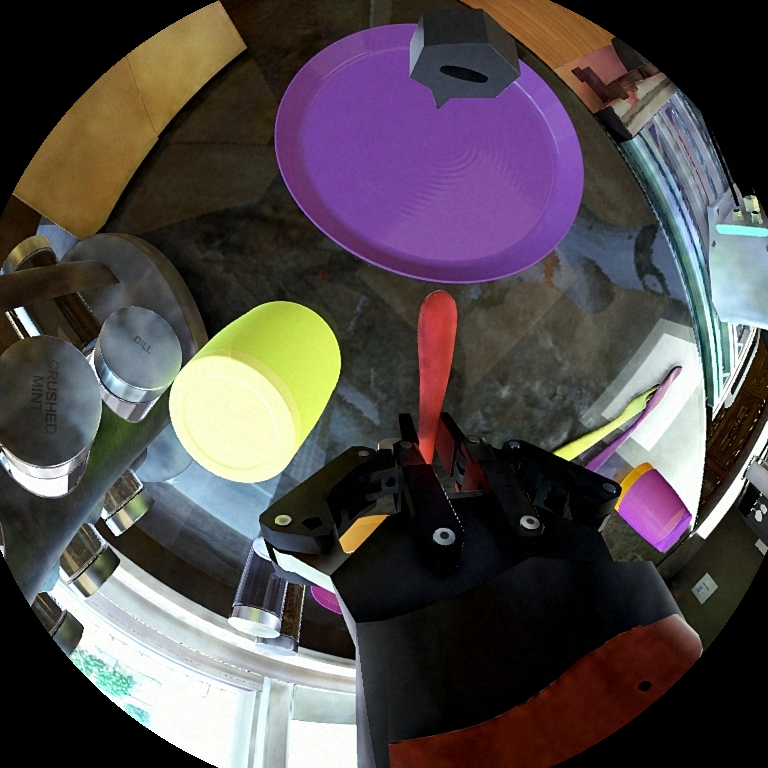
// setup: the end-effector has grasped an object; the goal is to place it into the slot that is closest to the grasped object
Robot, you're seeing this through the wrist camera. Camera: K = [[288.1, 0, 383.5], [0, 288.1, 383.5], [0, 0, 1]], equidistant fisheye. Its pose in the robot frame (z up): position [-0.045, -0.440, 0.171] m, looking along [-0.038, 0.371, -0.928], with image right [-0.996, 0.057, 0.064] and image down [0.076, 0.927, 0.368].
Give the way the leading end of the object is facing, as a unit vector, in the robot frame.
[-0.07, -0.98, 0.19]
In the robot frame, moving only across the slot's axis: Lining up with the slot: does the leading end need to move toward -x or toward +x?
-x
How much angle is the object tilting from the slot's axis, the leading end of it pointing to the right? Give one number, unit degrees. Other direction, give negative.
2
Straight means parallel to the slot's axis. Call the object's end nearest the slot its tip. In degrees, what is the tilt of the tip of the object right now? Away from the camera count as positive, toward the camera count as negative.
-11°
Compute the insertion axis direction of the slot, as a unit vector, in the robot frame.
[-0.09, -1.00, 0.00]
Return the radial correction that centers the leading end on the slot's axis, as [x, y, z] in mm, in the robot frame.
[-9.6, 0.9, 2.4]
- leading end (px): [440, 290]
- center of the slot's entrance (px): [464, 74]
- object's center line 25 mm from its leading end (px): [435, 341]
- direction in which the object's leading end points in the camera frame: [0.02, -0.84, -0.54]
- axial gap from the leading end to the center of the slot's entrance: 118 mm
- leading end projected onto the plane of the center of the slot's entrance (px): [444, 72]
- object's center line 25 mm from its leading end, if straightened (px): [436, 344]
